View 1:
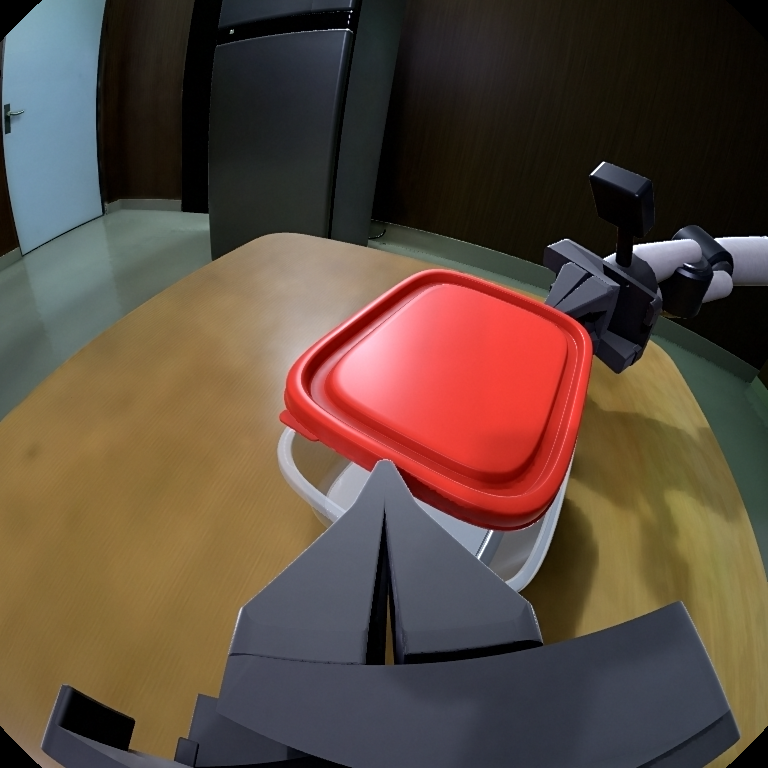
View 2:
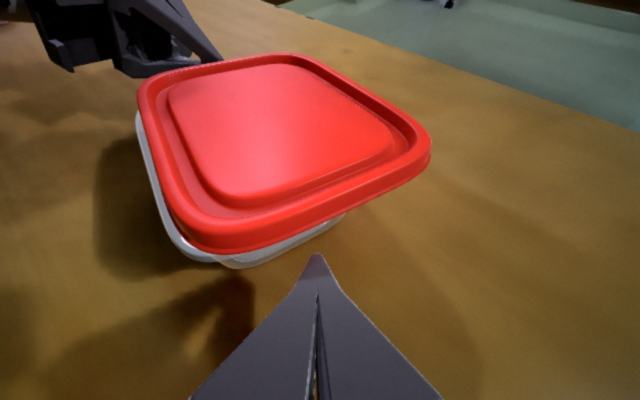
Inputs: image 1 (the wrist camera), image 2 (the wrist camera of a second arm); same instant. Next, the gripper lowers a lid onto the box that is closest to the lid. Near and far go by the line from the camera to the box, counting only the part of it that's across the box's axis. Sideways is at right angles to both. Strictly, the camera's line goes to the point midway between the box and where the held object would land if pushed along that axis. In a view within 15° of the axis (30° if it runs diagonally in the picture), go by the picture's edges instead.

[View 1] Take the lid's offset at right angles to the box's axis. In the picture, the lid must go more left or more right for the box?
More right

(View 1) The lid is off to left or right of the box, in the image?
Left

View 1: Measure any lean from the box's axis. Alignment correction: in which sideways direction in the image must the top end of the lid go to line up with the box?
Right

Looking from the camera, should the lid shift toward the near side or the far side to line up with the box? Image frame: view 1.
Near side

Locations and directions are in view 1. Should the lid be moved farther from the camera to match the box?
No

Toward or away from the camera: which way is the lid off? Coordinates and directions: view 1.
Away from the camera

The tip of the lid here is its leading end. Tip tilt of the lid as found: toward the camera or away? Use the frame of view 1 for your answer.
As found, the tip is tilted 4° away from the camera.

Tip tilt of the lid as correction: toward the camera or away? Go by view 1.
As correction, the tip should be tilted 4° toward the camera.

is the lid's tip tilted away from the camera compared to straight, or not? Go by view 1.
yes
